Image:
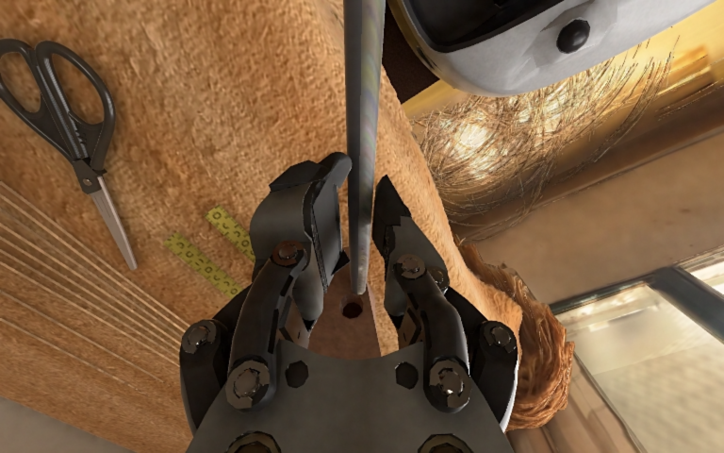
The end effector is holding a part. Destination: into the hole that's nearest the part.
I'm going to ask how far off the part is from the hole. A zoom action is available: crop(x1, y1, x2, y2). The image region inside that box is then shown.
crop(300, 250, 400, 350)
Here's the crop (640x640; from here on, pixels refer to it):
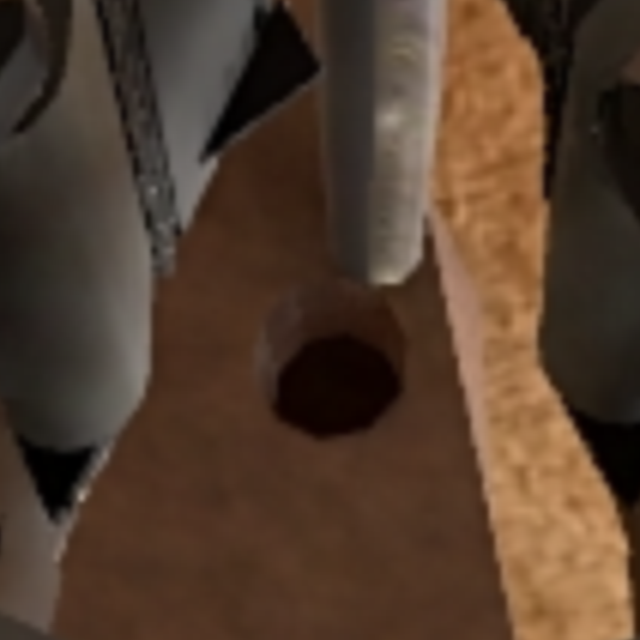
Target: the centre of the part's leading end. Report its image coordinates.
[376, 244]
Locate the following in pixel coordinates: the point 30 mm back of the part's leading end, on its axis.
[380, 74]
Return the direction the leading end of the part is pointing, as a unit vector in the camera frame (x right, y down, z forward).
[-0.02, 0.70, 0.72]
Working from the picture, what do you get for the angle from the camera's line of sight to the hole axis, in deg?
9°
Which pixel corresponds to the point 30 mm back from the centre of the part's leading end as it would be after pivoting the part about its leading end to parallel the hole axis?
[376, 171]
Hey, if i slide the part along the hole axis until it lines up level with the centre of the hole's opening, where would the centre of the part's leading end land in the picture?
[376, 252]
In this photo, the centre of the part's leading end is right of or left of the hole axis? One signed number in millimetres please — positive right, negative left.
4.8
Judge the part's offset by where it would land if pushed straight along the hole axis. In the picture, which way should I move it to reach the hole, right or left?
left
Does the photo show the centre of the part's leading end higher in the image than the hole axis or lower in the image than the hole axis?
Higher
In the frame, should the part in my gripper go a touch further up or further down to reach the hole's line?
down
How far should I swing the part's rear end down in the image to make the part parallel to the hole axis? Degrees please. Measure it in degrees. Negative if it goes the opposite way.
19
